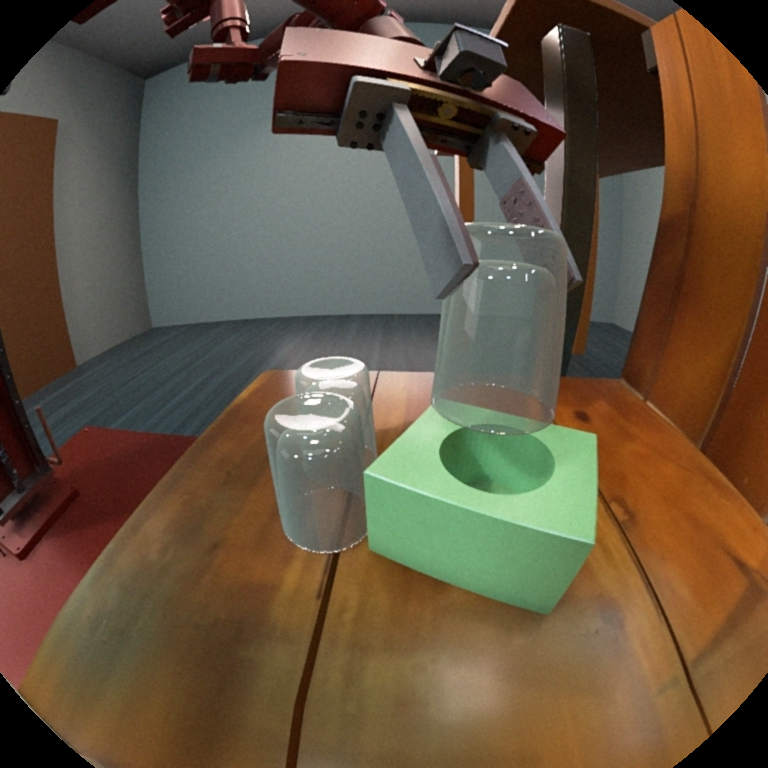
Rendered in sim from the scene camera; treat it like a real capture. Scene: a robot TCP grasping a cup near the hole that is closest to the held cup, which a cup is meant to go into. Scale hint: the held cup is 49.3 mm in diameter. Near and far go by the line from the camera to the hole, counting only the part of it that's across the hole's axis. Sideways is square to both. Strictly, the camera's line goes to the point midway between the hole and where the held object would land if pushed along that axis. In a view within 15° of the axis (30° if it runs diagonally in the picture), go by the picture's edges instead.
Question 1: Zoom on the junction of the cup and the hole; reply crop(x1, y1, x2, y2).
crop(300, 160, 690, 550)
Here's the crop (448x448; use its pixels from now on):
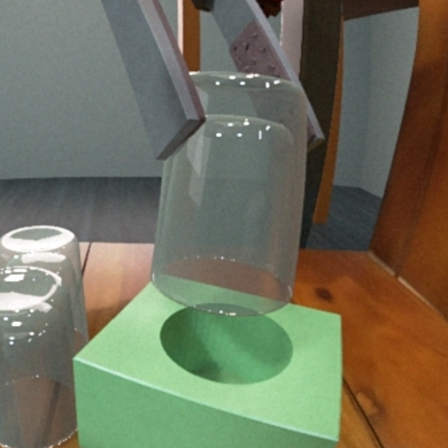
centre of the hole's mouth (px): (227, 338)
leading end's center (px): (221, 282)
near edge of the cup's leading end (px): (214, 315)
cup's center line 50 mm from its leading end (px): (237, 132)
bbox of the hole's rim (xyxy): [159, 303, 292, 384]
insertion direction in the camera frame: [0.02, 0.91, 0.41]
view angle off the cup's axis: 68 deg
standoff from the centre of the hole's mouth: 23.2 mm
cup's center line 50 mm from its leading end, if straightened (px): (236, 132)
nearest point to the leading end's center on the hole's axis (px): (237, 282)
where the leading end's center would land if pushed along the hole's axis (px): (212, 338)
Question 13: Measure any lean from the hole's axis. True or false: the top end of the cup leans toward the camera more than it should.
False
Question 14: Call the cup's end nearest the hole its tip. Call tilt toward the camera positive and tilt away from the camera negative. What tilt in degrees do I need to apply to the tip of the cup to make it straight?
-4°
